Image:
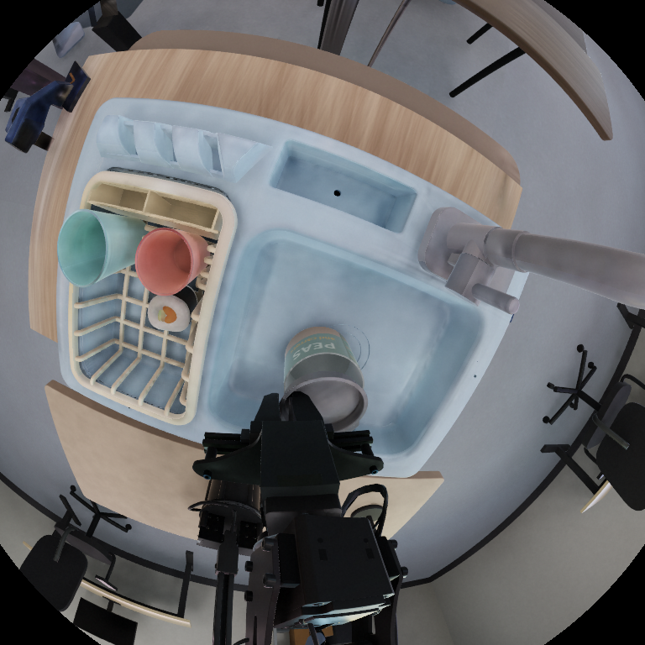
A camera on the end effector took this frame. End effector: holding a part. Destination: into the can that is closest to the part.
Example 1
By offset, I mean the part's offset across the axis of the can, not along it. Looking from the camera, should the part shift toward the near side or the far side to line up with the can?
Near side
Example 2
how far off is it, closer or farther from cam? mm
farther, 5 mm
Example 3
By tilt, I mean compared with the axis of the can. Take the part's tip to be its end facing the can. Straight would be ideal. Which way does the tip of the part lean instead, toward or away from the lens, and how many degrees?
Toward the lens, 11°
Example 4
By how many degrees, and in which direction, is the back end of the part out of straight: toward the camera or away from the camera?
11°, away from the camera
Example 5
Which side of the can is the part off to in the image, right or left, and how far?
Left, 3 mm
